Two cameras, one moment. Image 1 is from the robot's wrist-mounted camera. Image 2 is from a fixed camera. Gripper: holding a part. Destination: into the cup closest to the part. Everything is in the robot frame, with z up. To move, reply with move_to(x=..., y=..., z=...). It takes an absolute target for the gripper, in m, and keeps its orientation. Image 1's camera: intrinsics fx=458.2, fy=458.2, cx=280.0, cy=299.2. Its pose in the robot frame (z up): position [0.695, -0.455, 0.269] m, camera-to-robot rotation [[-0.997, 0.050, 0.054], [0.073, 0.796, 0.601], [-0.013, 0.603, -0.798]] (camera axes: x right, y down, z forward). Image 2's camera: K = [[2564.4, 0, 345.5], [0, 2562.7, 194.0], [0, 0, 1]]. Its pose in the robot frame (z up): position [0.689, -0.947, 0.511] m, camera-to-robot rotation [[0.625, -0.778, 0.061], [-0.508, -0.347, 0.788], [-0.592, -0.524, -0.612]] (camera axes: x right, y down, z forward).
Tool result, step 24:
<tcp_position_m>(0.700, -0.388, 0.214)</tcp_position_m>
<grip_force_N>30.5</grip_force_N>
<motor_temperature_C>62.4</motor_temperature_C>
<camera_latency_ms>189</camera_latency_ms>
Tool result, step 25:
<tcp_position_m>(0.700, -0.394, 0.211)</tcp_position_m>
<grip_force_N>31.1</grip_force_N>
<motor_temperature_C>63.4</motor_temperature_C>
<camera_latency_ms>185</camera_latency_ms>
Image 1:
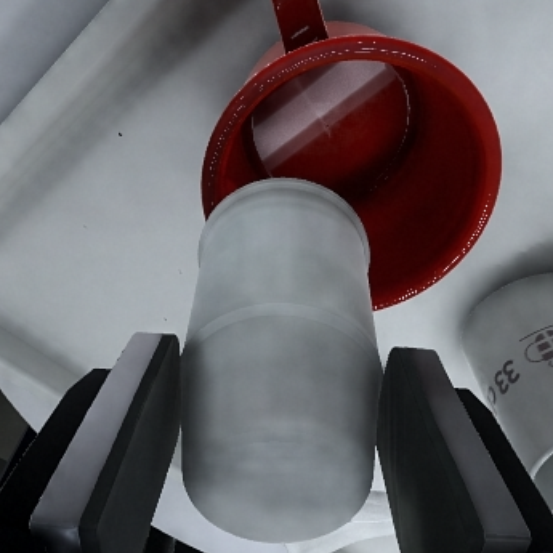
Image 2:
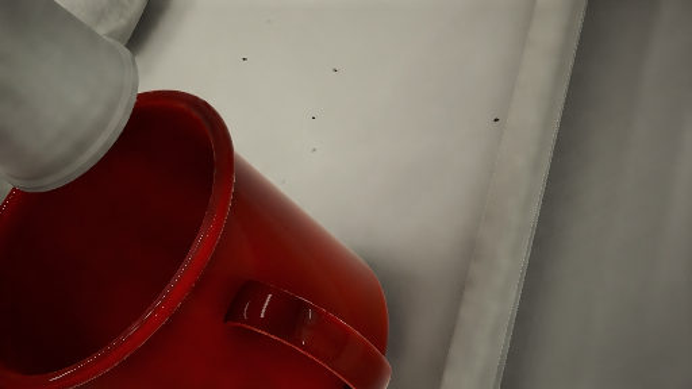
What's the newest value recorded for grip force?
31.1 N

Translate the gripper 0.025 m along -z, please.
move_to(x=0.700, y=-0.394, z=0.186)

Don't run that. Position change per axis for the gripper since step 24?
(0.000, -0.006, -0.003)

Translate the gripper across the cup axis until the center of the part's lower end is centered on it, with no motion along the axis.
move_to(x=0.680, y=-0.396, z=0.211)
